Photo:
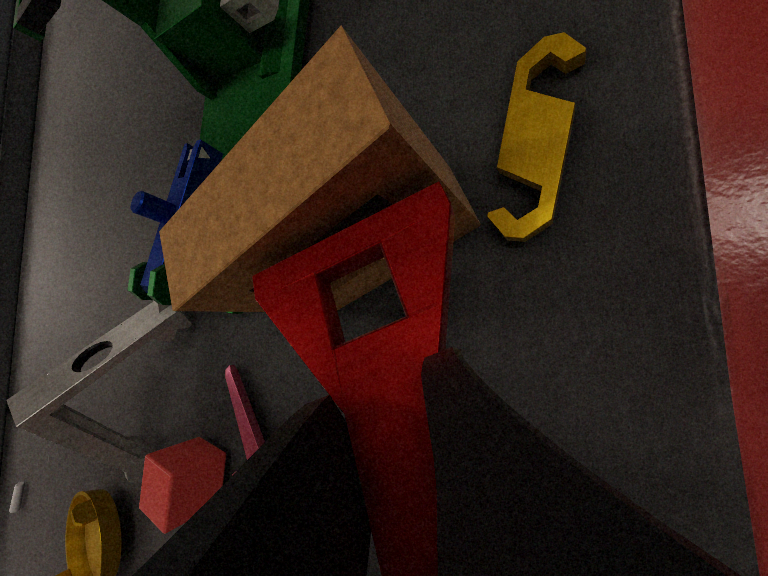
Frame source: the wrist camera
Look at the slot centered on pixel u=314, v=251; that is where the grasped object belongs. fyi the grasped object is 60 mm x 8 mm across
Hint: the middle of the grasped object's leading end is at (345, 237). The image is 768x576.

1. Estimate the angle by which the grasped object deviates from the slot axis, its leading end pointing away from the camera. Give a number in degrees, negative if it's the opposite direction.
8.3

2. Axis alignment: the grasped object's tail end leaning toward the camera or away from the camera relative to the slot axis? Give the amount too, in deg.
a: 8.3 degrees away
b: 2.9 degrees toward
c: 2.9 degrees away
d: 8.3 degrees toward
d

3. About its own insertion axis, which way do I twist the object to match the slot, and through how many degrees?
Counterclockwise, through 15.1 degrees.

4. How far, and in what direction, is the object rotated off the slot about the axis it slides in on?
15.1 degrees clockwise

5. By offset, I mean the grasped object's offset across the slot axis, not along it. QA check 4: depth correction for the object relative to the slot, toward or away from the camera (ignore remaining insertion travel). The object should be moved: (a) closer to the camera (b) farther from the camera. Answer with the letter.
b

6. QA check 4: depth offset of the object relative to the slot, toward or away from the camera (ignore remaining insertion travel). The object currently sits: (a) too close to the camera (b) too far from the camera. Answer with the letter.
a
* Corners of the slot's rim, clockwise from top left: (248, 291), (377, 193), (392, 204), (269, 292)
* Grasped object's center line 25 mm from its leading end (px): (368, 314)
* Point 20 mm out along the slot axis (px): (332, 305)
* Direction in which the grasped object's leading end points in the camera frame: [-0.29, -0.85, 0.43]
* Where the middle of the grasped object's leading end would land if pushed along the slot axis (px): (338, 218)
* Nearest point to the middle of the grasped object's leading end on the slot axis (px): (320, 268)
